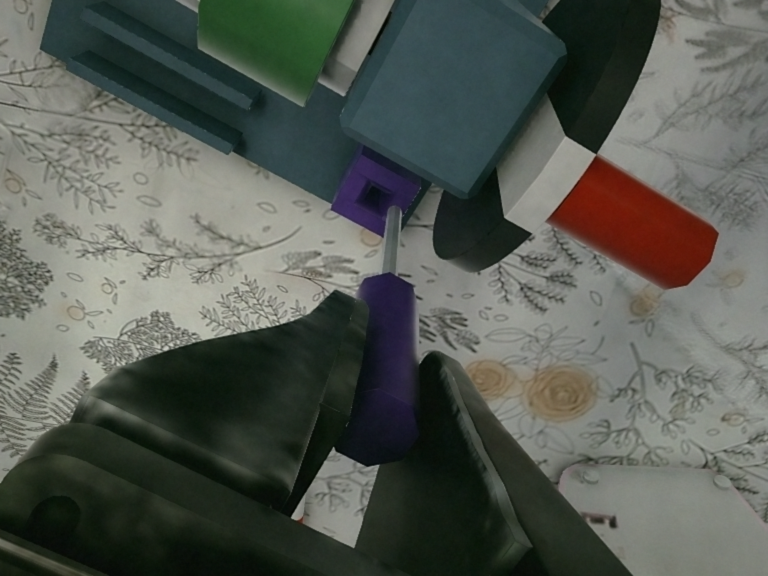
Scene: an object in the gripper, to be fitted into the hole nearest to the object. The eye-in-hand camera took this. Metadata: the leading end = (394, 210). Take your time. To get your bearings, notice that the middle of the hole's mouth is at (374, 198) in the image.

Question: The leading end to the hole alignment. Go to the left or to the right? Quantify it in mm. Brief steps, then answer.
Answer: Leading end at (394, 210), hole at (374, 198)
Gap along the axis ≈ 5.0 mm
Pushed straight in, it lands at (395, 205)
Its miss has a component of 21.0 px to the right
Scale that way ≈ 2.59 px/mm
Offset = 21.0 / 2.59 = 8.1 mm
Final answer: 8.1 mm left

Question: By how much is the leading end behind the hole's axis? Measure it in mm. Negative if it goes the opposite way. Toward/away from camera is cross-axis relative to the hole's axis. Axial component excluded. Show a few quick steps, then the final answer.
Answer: Leading end at (394, 210), hole at (374, 198)
Gap along the axis ≈ 5.0 mm
Pushed straight in, it lands at (395, 205)
Its miss has a component of 3.7 px away from the viewer
Scale that way ≈ 2.41 px/mm
Offset = 3.7 / 2.41 = 1.5 mm
Final answer: 1.5

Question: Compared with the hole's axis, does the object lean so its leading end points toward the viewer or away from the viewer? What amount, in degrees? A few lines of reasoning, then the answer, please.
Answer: Leading end at (394, 210)
50 mm back along its center line: (390, 255)
If it were straight, that would be at (388, 274)
The difference has a component of 18.0 px toward the viewer
At about 2.85 px/mm, that's 18.0 / 2.85 = 6.3 mm
Its rear end leans asin(6.3 / 50) = 7° that way, so its leading end points away from the viewer
Final answer: 7° away

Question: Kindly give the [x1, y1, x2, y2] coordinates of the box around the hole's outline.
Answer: [355, 180, 394, 217]

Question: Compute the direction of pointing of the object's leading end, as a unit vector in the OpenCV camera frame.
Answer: [0.04, -0.39, 0.92]

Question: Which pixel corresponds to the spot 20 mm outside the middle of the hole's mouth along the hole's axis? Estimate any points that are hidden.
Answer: (371, 220)

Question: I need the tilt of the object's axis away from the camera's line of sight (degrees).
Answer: 16
